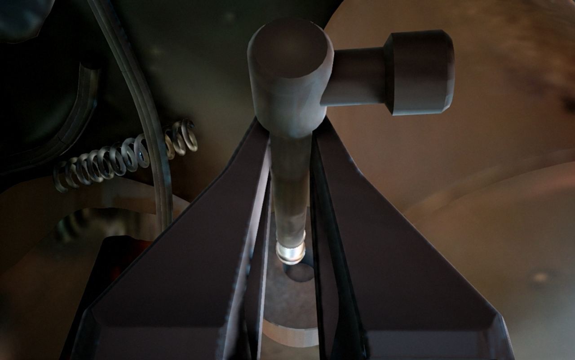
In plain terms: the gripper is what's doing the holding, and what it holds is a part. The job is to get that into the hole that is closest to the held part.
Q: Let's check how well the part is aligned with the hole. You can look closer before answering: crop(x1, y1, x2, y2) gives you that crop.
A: crop(240, 190, 370, 320)
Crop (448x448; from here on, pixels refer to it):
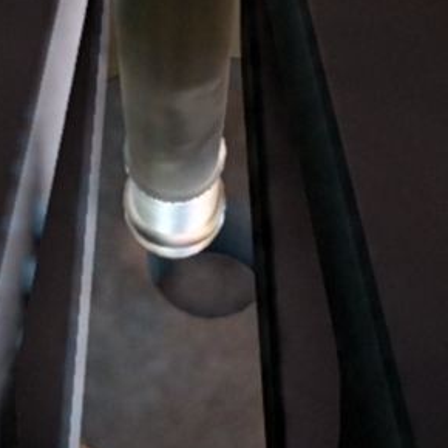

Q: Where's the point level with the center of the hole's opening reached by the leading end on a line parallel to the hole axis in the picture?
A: [174, 215]

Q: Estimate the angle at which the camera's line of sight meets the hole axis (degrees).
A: 18

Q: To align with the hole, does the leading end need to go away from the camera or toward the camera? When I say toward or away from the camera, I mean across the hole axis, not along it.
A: toward

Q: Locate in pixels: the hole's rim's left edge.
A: [146, 255]

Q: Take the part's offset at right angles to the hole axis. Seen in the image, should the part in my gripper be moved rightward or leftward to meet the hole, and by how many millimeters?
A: Rightward, 5.0 mm

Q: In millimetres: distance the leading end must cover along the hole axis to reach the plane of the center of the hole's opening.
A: 1.2 mm

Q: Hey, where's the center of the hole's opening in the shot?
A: [210, 255]

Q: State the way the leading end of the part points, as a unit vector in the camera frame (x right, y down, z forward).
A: [0.01, 0.37, 0.93]

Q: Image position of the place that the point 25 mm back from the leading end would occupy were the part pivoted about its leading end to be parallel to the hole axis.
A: [172, 145]

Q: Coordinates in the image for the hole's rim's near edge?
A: [210, 319]

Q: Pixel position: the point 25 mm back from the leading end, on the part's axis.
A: [174, 164]

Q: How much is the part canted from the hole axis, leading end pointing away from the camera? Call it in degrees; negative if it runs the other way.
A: 6

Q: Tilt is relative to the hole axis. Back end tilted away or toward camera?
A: toward

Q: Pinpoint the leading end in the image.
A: [174, 212]
